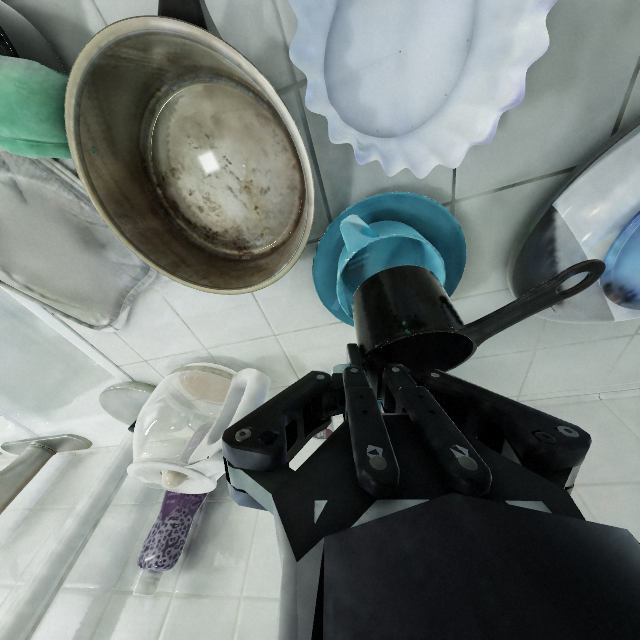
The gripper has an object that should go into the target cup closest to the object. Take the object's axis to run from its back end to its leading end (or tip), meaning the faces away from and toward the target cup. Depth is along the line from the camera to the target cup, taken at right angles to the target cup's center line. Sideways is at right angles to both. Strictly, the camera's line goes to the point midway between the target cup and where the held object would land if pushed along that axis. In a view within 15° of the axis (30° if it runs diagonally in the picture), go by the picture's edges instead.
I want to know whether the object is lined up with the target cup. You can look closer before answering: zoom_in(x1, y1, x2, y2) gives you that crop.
zoom_in(300, 180, 530, 410)
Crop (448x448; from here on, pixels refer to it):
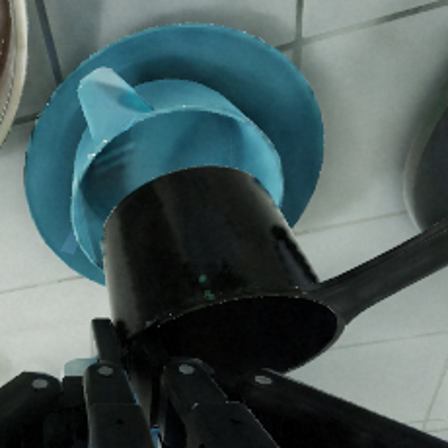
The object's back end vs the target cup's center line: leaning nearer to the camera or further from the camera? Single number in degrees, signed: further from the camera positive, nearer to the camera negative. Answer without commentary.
16
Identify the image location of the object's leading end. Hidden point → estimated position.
[181, 225]
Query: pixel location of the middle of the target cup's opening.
[174, 210]
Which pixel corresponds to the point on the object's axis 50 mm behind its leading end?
[215, 327]
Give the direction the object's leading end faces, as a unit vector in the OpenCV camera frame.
[-0.07, -0.80, 0.59]
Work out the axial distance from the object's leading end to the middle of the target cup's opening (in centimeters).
1.48 cm
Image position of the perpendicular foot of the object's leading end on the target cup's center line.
[181, 228]
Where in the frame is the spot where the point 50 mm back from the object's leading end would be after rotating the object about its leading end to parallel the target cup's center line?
[209, 304]
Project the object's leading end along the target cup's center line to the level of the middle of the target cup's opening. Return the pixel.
[174, 207]
